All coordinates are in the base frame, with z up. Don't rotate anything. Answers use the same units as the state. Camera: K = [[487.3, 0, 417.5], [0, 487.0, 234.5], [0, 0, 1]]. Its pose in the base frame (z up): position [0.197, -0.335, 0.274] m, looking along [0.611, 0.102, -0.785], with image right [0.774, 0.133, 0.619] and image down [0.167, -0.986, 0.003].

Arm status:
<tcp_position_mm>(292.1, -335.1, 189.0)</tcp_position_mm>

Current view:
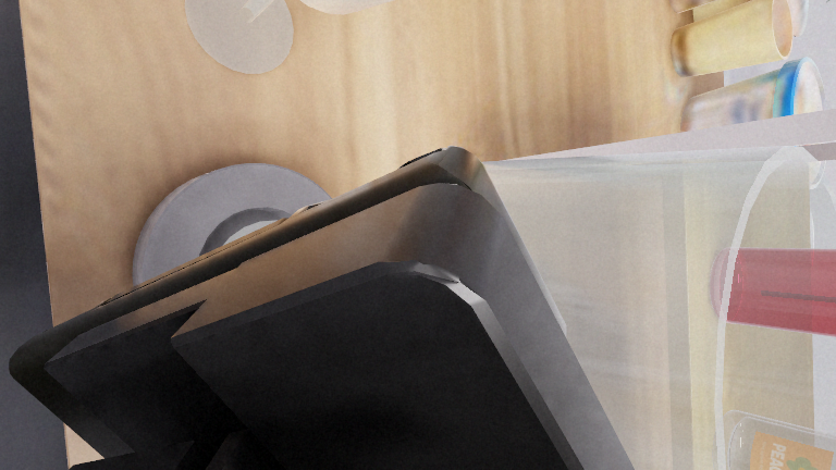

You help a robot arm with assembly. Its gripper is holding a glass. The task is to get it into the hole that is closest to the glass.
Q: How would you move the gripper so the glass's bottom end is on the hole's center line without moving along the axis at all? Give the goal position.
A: (295.8, -329.9, 189.0)
